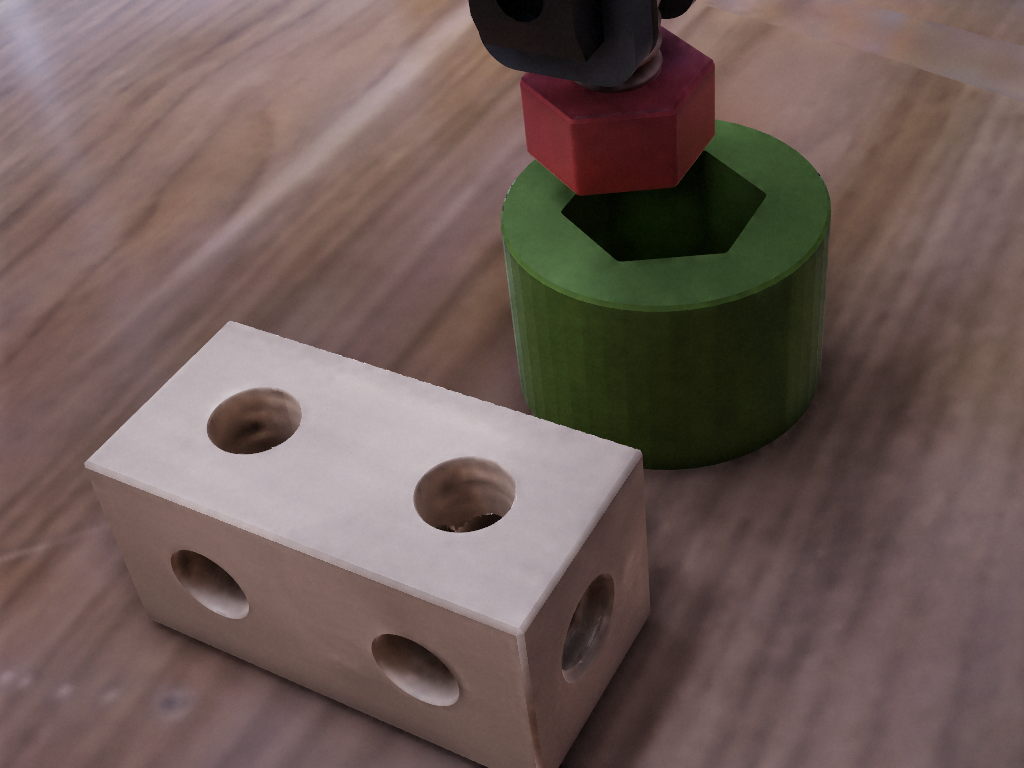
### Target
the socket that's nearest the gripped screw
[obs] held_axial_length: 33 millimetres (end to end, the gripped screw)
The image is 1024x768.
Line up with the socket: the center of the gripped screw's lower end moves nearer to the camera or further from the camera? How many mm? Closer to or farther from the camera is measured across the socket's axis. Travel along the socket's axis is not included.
3 mm nearer
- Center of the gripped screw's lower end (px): (620, 146)
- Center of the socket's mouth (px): (663, 203)
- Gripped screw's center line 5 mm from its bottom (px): (619, 115)
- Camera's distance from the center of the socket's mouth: 20.4 cm
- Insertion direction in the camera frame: [0.10, 0.74, 0.67]
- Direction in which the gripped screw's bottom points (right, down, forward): [0.10, 0.73, 0.68]
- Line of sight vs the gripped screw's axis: 56°
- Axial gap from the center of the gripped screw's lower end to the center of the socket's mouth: 8 mm
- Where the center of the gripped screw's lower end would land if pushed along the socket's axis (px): (623, 192)
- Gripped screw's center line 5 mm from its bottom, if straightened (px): (619, 115)
